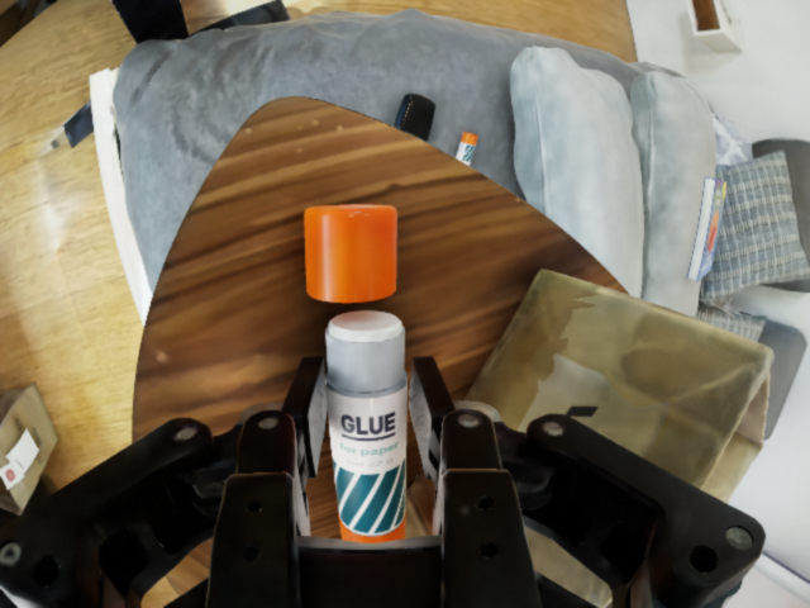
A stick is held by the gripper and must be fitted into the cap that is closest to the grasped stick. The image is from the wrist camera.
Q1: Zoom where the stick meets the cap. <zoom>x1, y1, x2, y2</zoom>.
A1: <zoom>190, 200, 540, 550</zoom>
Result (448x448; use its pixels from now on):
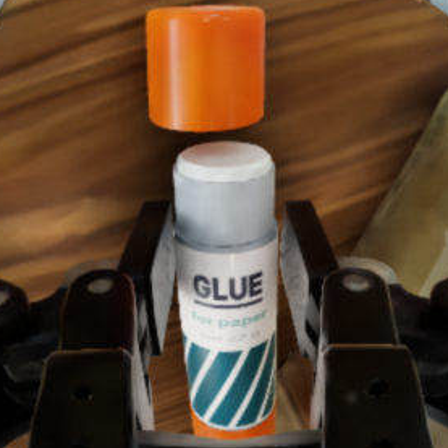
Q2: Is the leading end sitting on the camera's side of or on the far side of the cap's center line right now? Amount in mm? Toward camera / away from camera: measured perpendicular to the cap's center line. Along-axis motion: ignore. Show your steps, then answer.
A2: Leading end at [223, 152], cap at [206, 114]
Gap along the axis ≈ 8.7 mm
Pushed straight in, it lands at [223, 117]
Its miss has a component of 3.1 px towards the camera
Scale that way ≈ 1.13 px/mm
Offset = 3.1 / 1.13 = 2.7 mm
So: Camera's side, 2.7 mm
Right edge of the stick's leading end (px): [271, 151]
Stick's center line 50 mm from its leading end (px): [229, 323]
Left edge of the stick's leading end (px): [176, 153]
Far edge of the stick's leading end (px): [222, 140]
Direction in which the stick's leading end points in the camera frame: [0.01, -0.97, -0.25]
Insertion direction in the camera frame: [0.01, -0.95, -0.30]
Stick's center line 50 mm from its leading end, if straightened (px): [229, 318]
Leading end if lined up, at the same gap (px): [207, 149]
